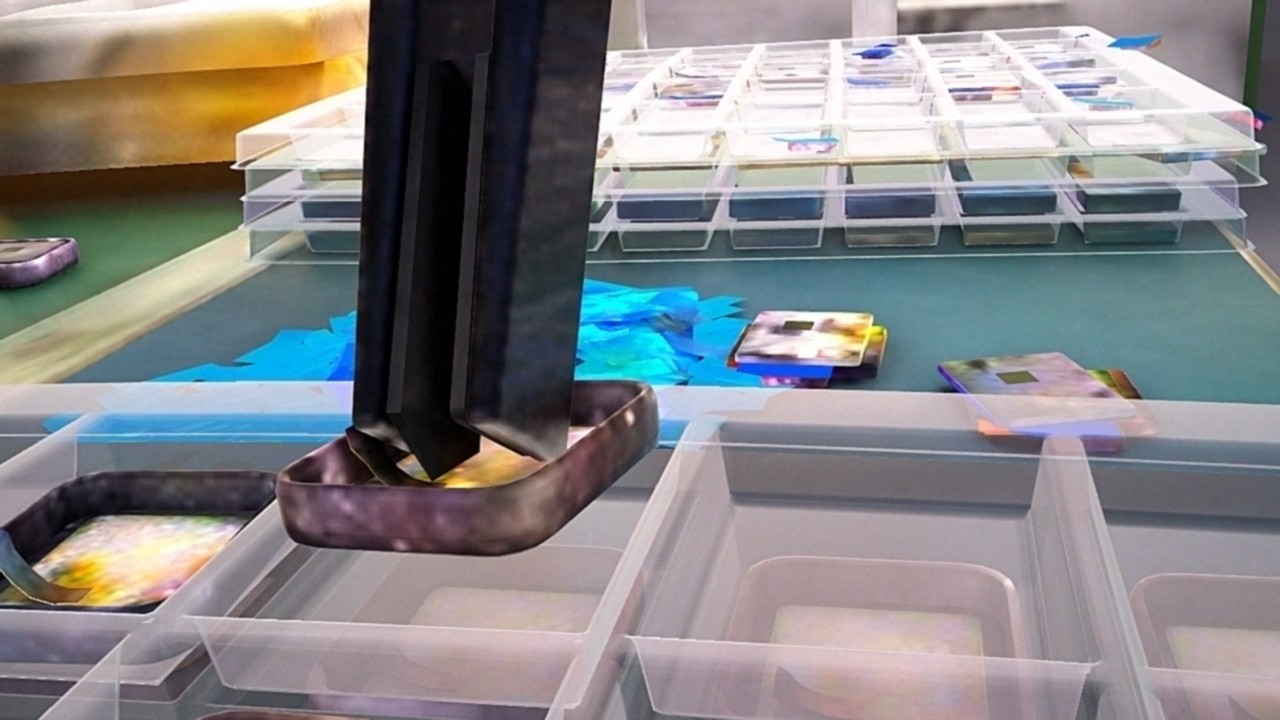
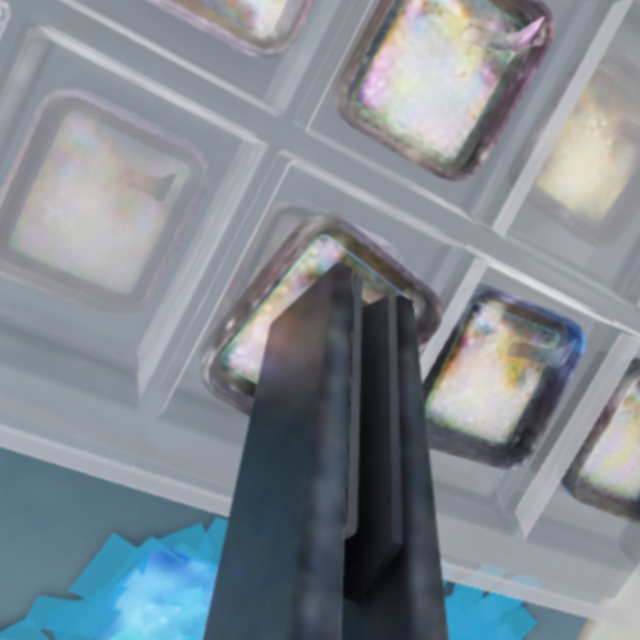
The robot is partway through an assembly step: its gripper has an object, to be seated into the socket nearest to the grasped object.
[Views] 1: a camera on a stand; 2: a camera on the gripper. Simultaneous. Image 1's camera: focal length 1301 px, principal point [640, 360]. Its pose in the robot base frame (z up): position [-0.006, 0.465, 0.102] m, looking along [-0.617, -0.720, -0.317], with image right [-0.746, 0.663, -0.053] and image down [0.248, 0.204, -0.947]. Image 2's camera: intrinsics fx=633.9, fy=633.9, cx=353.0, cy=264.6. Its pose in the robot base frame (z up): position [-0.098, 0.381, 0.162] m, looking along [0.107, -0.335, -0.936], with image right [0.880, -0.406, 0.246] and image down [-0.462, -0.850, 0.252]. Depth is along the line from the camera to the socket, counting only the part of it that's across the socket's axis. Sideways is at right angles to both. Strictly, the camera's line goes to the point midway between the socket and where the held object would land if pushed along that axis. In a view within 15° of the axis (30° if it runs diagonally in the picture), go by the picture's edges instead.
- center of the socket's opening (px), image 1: [470, 505]
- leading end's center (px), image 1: [484, 490]
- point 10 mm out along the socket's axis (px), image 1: [463, 438]
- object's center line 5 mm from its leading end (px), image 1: [478, 456]
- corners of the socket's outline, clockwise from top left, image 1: [184, 612], [394, 415], [687, 423], [583, 638]
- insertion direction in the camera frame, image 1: [0.05, 0.95, 0.32]
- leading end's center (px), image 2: [318, 326]
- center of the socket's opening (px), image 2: [323, 331]
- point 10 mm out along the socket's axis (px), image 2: [332, 347]
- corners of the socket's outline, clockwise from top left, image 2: [294, 152], [477, 250], [347, 483], [158, 417]
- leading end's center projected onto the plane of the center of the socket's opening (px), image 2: [315, 321]
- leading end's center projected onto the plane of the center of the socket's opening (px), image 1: [486, 510]
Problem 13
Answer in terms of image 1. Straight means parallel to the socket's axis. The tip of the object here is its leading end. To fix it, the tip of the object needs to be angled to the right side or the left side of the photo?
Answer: It needs to be angled to the left side.
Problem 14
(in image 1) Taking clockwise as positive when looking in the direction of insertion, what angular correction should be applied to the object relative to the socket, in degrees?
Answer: -11°
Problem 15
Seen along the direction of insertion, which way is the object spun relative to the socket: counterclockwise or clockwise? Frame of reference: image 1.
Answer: It's spun clockwise.
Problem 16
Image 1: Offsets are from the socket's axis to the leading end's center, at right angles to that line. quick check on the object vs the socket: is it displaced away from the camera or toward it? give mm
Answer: toward the camera, 2 mm
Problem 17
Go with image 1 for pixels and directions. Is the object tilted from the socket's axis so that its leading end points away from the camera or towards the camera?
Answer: towards
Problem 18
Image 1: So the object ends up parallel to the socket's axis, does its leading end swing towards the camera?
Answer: no
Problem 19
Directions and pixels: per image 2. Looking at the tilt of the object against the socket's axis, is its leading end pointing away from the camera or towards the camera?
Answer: towards
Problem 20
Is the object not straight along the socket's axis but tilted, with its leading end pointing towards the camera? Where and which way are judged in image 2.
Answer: yes
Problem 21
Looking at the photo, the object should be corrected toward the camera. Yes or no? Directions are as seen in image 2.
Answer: No
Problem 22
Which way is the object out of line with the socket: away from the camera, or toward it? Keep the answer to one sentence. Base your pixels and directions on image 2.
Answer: It is out of line toward the camera.
